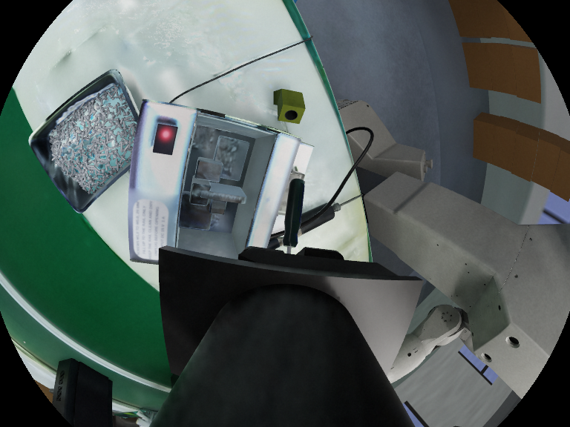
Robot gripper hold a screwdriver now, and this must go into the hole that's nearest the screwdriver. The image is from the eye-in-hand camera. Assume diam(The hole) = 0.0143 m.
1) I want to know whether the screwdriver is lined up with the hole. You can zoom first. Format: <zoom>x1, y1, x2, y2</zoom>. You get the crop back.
<zoom>210, 80, 370, 240</zoom>
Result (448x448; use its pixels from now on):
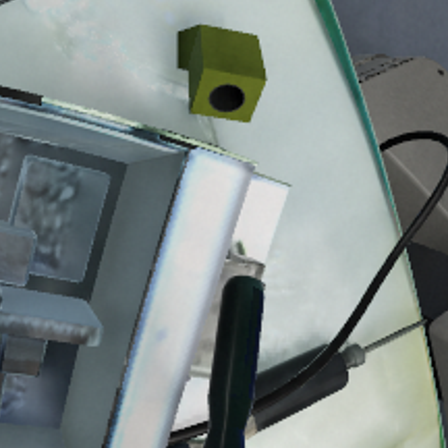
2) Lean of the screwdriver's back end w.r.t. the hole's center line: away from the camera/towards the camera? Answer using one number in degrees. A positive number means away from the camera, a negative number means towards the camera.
8
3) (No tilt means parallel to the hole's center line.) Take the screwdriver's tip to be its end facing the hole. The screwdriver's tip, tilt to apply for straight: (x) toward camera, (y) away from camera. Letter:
y
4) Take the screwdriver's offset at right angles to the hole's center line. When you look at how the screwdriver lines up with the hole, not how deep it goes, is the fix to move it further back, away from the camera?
Yes
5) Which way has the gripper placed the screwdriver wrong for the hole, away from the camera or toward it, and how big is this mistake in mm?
Toward the camera, 3.2 mm.
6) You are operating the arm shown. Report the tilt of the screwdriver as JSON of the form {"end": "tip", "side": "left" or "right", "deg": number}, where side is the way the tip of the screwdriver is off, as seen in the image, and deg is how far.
{"end": "tip", "side": "right", "deg": 11}
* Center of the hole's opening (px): [226, 98]
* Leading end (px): [244, 279]
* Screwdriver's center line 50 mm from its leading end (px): [226, 433]
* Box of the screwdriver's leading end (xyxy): [226, 271, 263, 287]
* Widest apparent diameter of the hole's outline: 34 px
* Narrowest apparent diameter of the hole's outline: 26 px
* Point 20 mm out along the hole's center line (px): [230, 127]
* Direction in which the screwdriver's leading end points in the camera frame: [0.13, -0.95, 0.29]
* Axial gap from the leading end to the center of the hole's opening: 98.5 mm
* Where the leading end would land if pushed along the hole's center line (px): [225, 92]
